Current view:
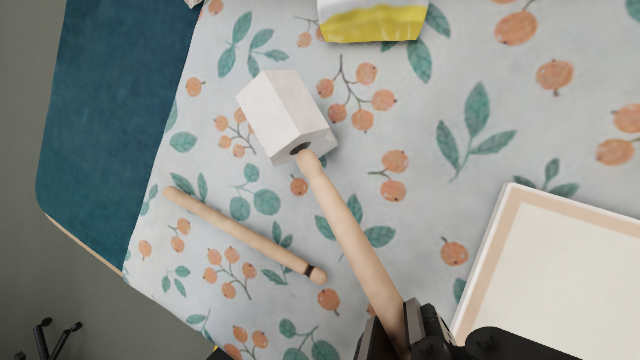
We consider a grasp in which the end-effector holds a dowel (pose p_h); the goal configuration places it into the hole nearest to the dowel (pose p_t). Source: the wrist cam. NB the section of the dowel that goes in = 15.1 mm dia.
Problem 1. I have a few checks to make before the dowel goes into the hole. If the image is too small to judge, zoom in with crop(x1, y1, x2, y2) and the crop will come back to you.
crop(240, 110, 350, 220)
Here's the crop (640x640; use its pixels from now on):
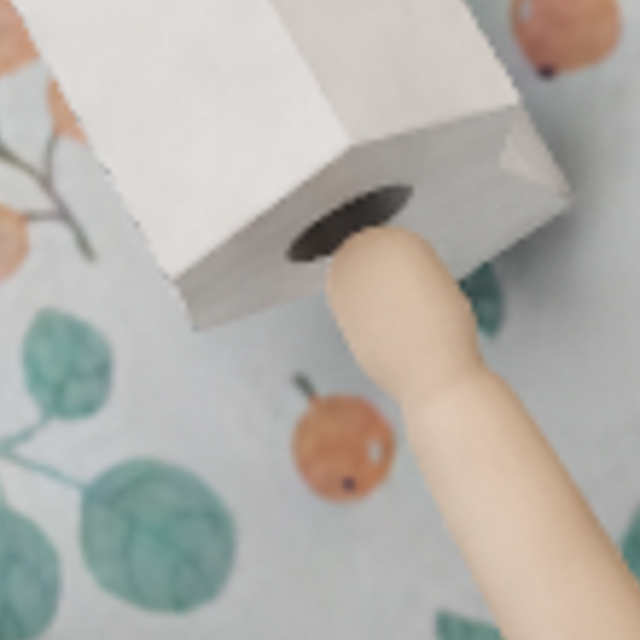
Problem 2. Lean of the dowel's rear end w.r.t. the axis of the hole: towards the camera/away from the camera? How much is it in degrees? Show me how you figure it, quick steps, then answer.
If it were straight, the dowel would be seen about 75° from end-on
It's seen about 60° from end-on
Its rear end leans 75 - 60 = 15° towards the camera, so its leading end points away from the camera
Answer: 15 degrees towards
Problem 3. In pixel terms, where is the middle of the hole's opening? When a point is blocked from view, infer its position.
(349, 224)
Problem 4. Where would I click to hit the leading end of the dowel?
(360, 239)
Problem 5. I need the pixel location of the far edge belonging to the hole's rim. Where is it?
(359, 241)
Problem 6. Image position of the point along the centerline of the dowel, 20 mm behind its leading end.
(433, 367)
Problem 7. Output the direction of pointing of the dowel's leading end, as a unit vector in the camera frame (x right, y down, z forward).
[-0.46, -0.81, 0.37]
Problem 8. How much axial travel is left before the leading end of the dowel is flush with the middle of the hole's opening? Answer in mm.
4.7 mm
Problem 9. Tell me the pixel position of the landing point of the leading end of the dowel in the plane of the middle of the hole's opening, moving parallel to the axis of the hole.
(342, 207)
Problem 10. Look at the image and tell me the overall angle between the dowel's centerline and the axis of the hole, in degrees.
15
